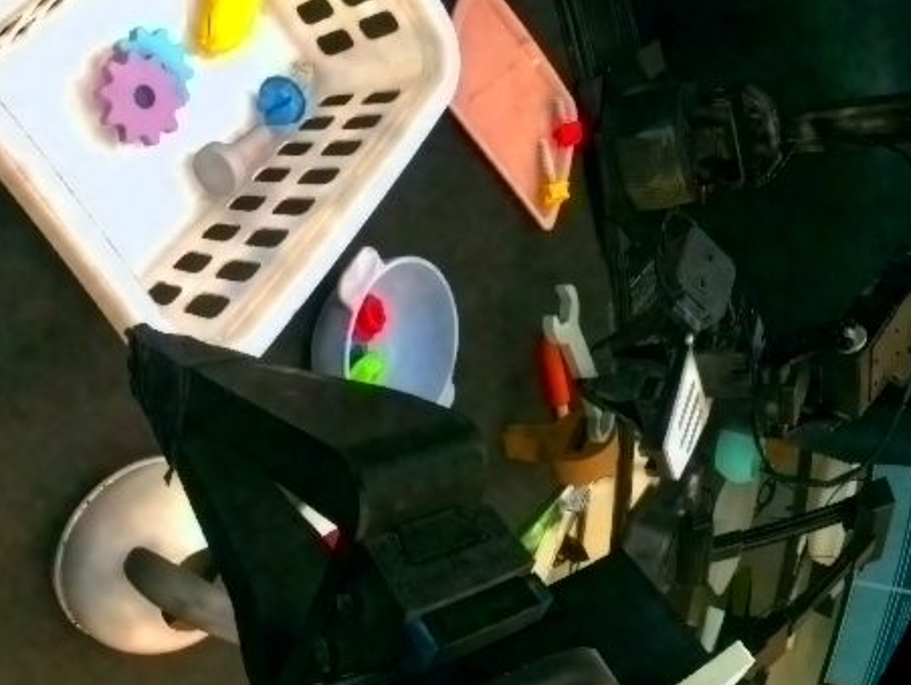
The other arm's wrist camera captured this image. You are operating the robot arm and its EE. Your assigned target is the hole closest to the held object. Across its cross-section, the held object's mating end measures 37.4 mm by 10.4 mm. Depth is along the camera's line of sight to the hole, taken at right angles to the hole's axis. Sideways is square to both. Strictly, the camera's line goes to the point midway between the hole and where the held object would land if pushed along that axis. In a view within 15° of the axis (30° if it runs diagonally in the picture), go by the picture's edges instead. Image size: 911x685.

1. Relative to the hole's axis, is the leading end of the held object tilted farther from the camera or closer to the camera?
Farther

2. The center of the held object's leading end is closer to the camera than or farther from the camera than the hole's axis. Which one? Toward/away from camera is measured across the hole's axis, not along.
Closer

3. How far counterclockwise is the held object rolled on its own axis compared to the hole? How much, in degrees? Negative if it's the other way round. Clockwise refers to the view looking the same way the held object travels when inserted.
-7

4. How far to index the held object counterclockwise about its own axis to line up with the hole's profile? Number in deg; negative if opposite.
7

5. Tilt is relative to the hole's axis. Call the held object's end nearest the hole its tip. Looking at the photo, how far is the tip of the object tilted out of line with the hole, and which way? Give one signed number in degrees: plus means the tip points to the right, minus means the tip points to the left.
10°

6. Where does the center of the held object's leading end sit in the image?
[605, 431]

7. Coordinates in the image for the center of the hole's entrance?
[580, 433]

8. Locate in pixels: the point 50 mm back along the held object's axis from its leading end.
[592, 396]

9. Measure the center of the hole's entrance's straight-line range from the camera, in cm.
71.5 cm

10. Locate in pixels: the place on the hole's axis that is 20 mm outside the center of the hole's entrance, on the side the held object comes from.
[578, 415]

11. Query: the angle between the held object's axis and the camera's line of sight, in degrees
39°

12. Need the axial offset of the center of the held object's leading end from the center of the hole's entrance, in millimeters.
7.1 mm

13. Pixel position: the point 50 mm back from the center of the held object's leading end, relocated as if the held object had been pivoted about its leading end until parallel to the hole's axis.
[600, 384]

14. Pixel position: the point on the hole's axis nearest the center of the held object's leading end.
[579, 427]

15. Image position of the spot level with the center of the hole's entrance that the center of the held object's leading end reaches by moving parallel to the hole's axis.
[606, 438]
